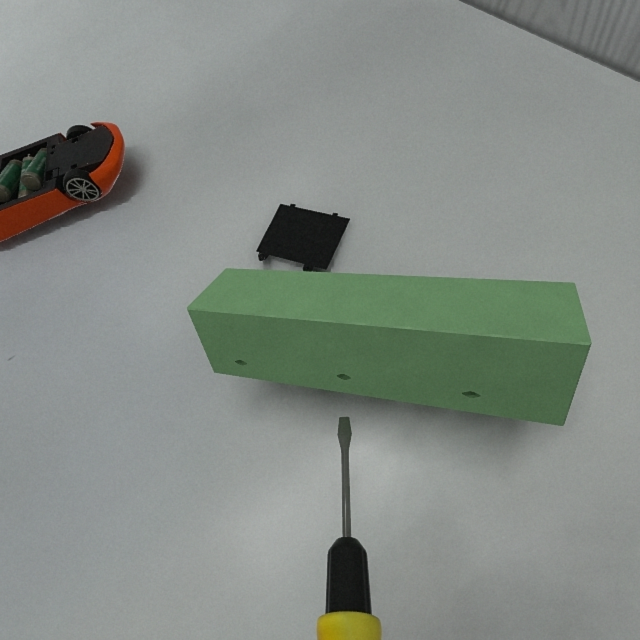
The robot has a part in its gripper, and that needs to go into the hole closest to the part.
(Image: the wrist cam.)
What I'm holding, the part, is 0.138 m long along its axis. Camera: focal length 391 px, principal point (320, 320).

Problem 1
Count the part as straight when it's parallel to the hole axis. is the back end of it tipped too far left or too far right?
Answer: right

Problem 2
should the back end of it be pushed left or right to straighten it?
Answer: left

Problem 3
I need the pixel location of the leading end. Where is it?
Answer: (344, 417)

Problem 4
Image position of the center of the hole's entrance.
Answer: (343, 376)

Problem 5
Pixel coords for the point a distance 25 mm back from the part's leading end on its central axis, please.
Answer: (345, 476)

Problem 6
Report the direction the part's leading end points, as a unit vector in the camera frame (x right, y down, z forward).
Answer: [0.03, -0.64, 0.77]

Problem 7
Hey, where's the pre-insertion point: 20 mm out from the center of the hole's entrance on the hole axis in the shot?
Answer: (329, 412)

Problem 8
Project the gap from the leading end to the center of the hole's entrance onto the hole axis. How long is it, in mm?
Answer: 19 mm

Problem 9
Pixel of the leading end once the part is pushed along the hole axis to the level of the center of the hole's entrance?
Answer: (356, 383)

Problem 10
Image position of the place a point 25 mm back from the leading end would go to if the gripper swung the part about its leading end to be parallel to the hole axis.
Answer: (324, 472)
